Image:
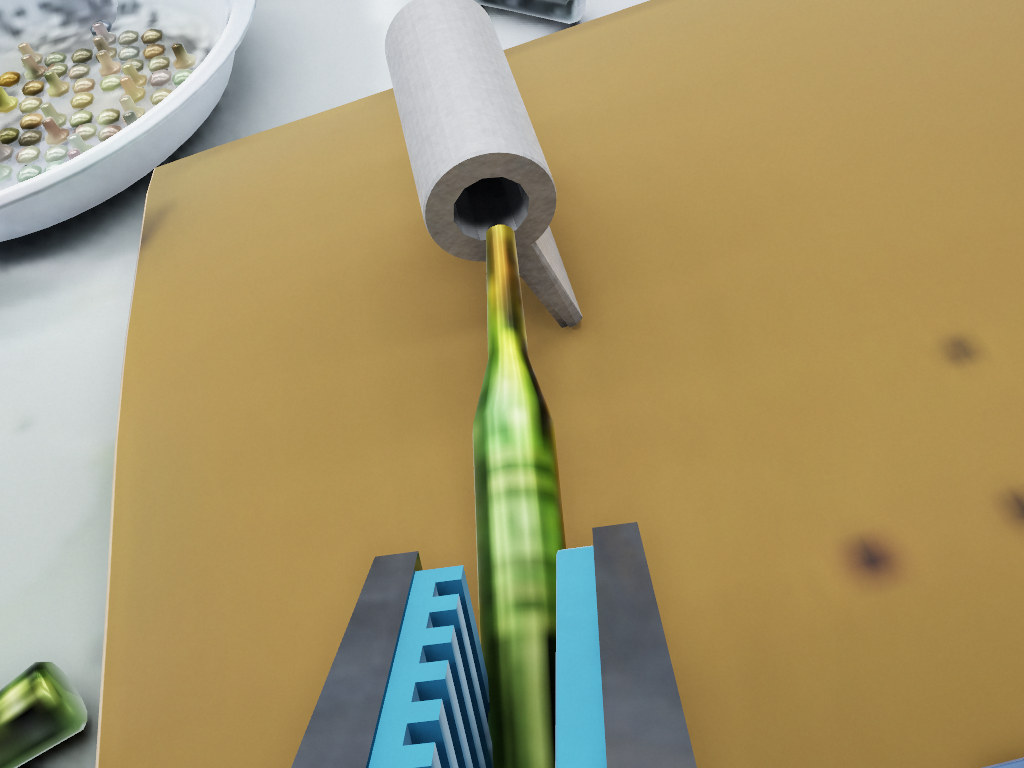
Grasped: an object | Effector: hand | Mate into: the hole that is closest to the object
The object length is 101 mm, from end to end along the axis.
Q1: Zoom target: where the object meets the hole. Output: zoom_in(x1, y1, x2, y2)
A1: zoom_in(340, 80, 710, 450)
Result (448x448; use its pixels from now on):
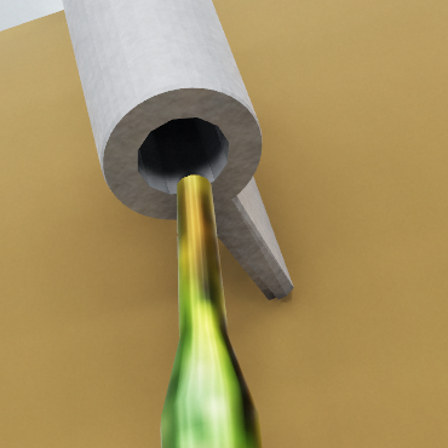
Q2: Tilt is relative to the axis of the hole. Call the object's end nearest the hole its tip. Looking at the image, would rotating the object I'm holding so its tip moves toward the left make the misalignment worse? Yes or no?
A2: No
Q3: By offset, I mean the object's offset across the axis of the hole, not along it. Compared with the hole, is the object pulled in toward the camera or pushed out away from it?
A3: Pulled in
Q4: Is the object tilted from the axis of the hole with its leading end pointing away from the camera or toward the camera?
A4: Toward
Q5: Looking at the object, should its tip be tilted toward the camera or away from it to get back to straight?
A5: away
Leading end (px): (193,187)
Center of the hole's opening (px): (183,156)
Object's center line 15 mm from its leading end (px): (202,320)
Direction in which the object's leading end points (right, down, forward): [-0.06, -0.83, 0.56]
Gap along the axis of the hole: 6.6 mm
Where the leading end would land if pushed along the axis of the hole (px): (180,143)
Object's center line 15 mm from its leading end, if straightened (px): (228,299)
